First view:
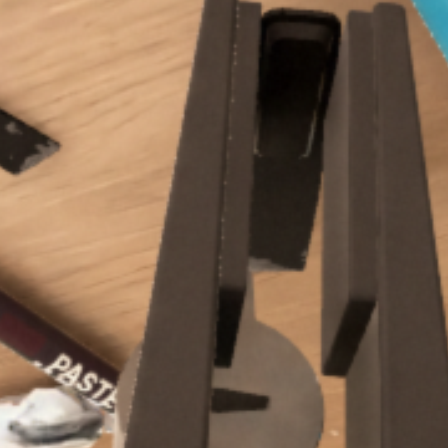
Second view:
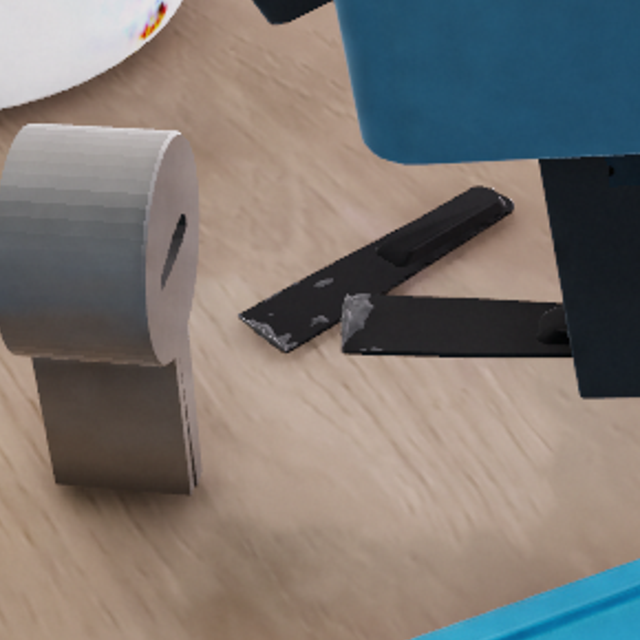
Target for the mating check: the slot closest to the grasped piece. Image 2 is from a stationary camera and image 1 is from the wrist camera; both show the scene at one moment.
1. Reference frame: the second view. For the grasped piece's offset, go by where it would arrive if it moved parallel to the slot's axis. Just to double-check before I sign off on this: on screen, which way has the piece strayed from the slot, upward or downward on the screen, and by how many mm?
Downward, 10 mm

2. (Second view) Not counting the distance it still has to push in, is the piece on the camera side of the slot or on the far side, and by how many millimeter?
On the far side, 3 mm.

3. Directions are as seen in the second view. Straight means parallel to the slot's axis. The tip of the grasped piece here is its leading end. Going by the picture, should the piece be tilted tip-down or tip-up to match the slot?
tip-up

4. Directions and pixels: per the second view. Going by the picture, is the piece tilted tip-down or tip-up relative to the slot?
tip-down

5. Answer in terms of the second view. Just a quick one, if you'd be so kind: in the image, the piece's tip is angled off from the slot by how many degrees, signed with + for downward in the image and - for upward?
+3°
